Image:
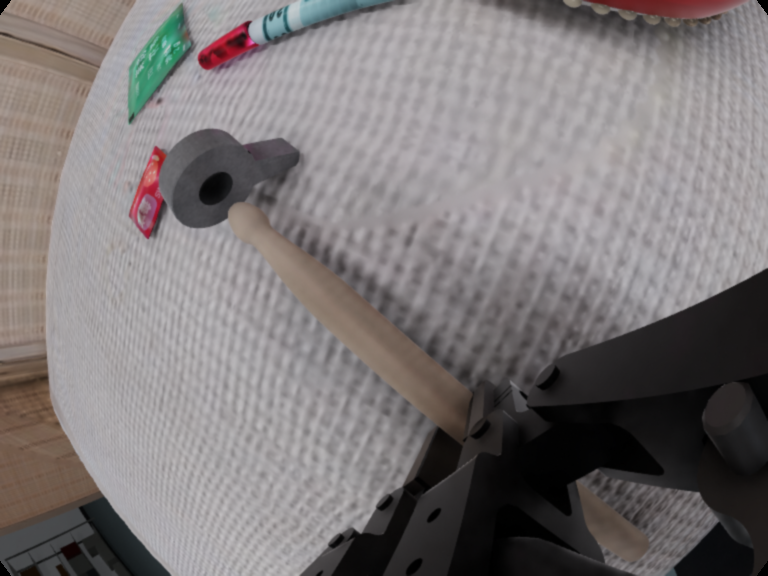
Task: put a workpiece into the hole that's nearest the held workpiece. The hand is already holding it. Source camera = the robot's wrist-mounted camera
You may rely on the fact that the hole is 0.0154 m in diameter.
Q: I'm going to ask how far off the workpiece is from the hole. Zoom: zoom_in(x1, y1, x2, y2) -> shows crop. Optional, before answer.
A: zoom_in(130, 130, 320, 320)
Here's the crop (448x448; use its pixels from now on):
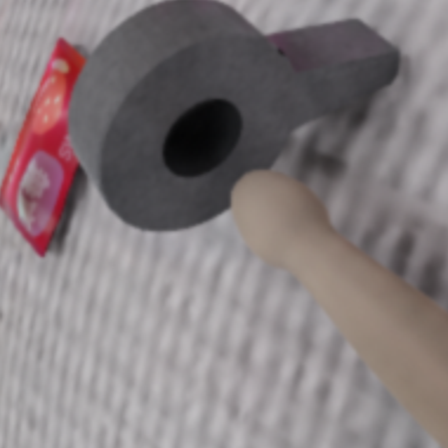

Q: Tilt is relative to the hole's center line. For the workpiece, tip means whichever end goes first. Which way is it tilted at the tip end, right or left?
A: left

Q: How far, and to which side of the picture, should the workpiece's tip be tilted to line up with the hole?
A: 3° to the right

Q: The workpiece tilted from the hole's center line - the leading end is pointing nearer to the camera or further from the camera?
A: nearer

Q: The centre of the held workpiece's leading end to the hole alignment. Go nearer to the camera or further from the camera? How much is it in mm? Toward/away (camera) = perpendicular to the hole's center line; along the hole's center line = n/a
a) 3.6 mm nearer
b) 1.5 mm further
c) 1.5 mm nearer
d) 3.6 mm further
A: a

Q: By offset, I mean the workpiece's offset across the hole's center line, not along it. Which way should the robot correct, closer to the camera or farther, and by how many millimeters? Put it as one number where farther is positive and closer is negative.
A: -3.6 mm

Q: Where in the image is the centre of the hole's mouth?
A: (203, 139)

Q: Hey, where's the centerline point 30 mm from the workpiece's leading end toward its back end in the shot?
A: (362, 298)

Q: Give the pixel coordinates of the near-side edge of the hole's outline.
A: (181, 114)

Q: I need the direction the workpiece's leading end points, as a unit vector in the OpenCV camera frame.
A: [-0.75, -0.65, 0.12]

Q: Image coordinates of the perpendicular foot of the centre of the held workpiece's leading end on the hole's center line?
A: (234, 174)

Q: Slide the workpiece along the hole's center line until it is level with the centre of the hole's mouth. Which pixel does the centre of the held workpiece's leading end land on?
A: (213, 149)
